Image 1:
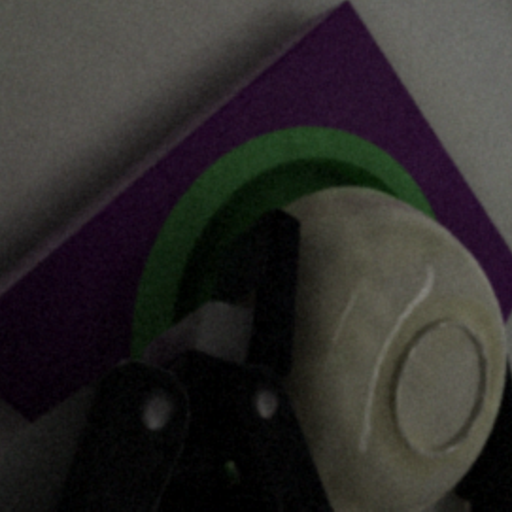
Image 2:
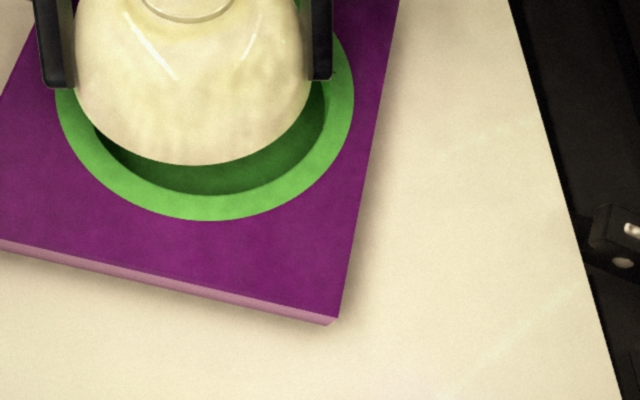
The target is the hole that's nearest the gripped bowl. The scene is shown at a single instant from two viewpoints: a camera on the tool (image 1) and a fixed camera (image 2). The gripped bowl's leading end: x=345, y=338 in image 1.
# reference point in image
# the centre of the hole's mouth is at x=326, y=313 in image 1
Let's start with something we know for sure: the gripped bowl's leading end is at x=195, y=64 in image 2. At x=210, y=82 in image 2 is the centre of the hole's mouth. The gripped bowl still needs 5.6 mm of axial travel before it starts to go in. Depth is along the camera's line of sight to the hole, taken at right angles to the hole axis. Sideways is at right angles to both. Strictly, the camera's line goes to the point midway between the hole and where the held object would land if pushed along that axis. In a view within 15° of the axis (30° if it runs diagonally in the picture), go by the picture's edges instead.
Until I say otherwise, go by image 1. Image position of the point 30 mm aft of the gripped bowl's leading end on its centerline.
x=422, y=374

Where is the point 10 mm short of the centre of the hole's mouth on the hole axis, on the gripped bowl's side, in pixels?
x=348, y=318

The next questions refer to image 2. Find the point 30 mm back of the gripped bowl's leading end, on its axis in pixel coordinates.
x=189, y=1

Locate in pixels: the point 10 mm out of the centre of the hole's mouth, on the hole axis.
x=209, y=67

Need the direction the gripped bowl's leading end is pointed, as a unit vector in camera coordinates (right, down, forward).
[-0.13, 0.42, 0.90]

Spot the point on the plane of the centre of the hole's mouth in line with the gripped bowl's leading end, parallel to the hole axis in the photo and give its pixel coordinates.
x=196, y=72

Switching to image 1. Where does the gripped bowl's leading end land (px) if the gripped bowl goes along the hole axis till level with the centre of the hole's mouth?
x=333, y=334

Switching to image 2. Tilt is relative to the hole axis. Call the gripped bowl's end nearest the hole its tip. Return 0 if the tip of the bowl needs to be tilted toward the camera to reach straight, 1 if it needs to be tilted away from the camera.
1

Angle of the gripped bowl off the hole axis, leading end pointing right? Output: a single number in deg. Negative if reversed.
+0.4

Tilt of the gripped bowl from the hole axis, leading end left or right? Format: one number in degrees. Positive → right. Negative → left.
+0.4

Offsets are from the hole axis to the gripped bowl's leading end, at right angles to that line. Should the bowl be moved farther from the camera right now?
No
